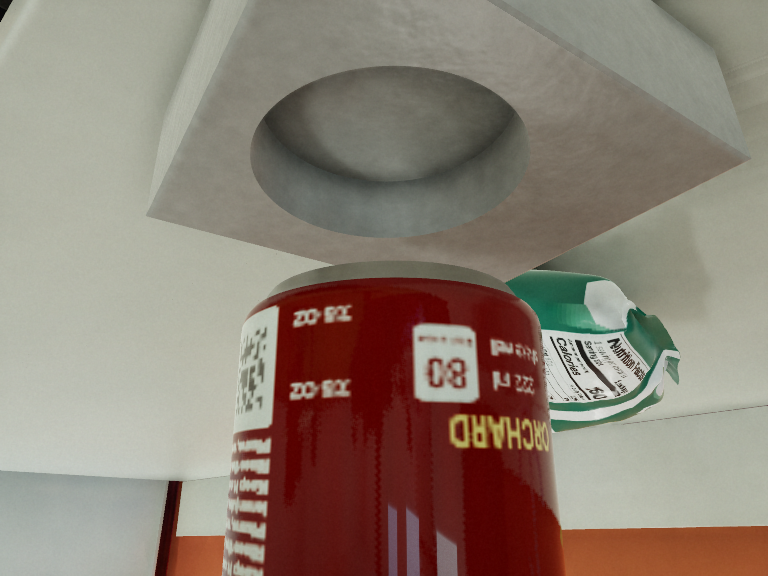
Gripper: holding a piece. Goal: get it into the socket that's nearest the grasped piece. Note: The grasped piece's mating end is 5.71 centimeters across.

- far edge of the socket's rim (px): (391, 237)
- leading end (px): (390, 303)
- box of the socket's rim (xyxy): [251, 66, 530, 237]
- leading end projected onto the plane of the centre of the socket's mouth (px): (388, 182)
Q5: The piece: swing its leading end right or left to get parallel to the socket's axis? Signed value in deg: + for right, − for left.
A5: -0.5
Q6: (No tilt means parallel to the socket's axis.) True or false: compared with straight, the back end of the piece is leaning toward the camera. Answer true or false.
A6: false
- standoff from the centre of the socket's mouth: 29 mm
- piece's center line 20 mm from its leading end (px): (391, 404)
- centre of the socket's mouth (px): (390, 171)
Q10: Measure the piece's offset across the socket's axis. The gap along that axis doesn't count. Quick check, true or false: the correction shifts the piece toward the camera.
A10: True
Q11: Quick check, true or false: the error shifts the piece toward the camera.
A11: False
